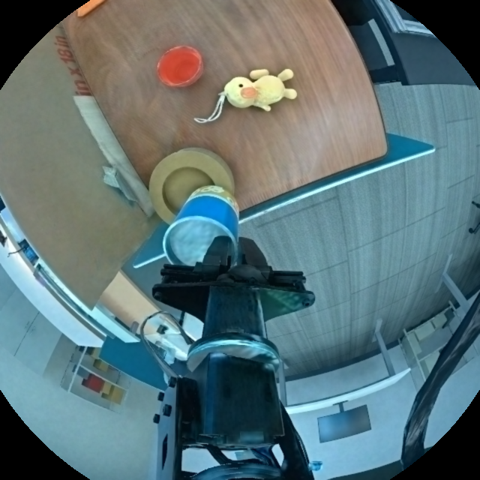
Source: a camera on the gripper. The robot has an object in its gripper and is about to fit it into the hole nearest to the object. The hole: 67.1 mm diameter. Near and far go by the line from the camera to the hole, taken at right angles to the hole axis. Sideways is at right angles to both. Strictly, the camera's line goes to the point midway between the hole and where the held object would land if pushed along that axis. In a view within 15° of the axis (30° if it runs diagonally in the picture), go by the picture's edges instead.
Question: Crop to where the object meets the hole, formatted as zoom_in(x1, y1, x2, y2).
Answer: zoom_in(130, 120, 290, 280)
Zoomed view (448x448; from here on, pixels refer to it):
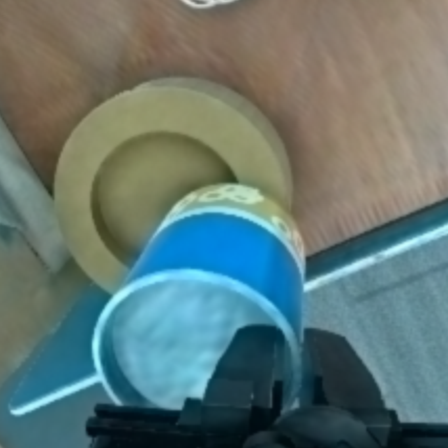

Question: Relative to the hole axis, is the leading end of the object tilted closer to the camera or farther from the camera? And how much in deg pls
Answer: 0°

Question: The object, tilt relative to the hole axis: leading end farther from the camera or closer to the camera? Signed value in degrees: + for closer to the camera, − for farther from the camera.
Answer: 0

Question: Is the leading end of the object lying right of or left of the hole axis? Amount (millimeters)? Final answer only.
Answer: 33 mm right

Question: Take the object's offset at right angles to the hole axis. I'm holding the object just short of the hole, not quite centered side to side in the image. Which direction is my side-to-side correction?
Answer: Leftward.

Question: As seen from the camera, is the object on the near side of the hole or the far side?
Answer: far

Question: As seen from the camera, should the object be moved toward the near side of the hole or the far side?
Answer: near

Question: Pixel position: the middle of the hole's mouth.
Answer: (164, 210)

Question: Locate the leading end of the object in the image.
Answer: (230, 254)

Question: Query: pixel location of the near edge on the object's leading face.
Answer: (265, 192)

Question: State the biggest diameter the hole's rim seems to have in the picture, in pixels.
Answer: 158

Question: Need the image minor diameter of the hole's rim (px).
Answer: 145

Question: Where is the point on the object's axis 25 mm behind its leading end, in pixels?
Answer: (221, 283)

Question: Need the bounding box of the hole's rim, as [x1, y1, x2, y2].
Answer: [90, 131, 244, 281]

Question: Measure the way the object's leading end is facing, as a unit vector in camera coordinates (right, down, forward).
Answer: [0.02, -0.56, 0.83]

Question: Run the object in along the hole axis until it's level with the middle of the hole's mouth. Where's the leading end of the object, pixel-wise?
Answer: (231, 251)

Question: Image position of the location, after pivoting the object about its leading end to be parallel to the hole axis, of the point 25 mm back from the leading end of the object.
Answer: (220, 283)

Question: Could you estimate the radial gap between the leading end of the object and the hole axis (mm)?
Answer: 33
